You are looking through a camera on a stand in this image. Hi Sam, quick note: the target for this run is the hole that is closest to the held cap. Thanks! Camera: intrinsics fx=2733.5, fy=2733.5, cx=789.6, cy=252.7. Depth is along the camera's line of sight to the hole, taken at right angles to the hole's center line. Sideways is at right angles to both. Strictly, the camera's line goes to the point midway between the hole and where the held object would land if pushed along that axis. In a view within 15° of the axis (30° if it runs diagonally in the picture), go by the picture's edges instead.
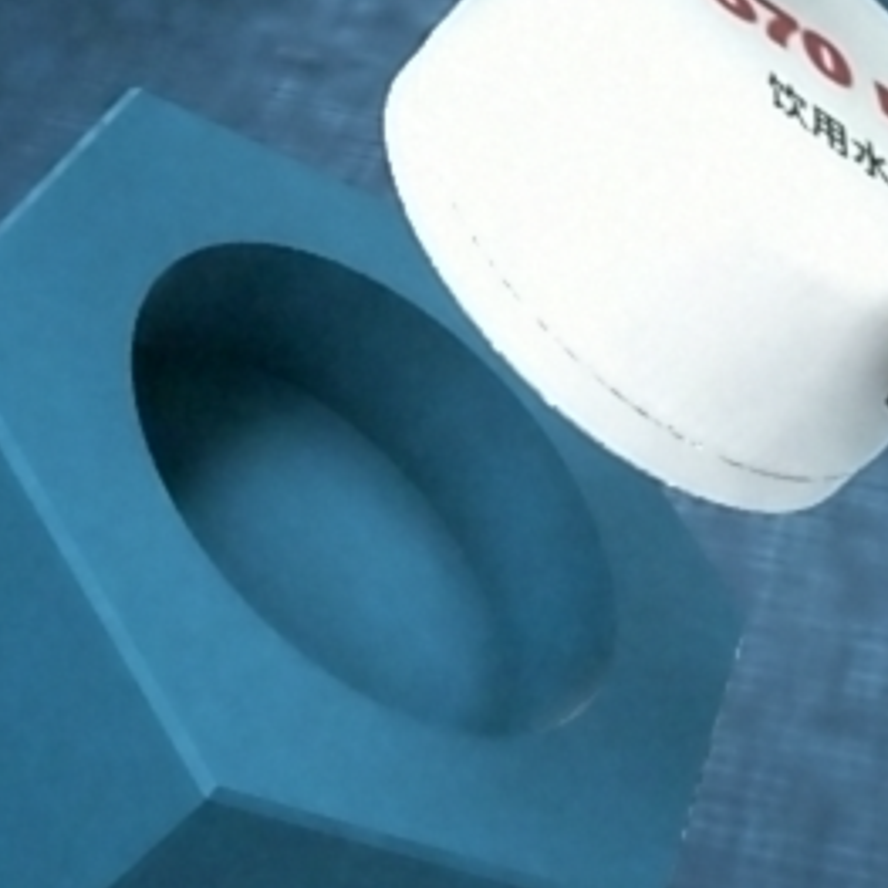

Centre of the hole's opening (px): (387, 479)
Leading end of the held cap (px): (621, 279)
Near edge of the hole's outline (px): (249, 608)
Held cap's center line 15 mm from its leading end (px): (802, 96)
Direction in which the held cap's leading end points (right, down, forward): [-0.66, 0.64, 0.40]
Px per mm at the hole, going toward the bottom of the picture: 17.3
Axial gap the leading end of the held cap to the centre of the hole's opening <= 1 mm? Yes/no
No
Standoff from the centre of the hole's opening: 20.9 mm
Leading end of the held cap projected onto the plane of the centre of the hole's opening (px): (385, 501)
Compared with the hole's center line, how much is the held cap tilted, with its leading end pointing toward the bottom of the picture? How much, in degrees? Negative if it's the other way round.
+2
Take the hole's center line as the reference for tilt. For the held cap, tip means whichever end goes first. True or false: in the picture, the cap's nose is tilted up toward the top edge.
False
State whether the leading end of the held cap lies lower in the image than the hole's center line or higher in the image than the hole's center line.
Lower
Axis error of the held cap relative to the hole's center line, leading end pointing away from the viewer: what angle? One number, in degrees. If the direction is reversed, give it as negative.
-1
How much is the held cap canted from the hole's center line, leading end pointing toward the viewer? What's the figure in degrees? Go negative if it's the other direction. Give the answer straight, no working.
+1
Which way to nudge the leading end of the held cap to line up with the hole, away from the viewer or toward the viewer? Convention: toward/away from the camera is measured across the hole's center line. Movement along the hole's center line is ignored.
Away
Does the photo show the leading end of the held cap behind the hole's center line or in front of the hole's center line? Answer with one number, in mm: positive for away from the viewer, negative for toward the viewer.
-1.7
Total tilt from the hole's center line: 2 degrees
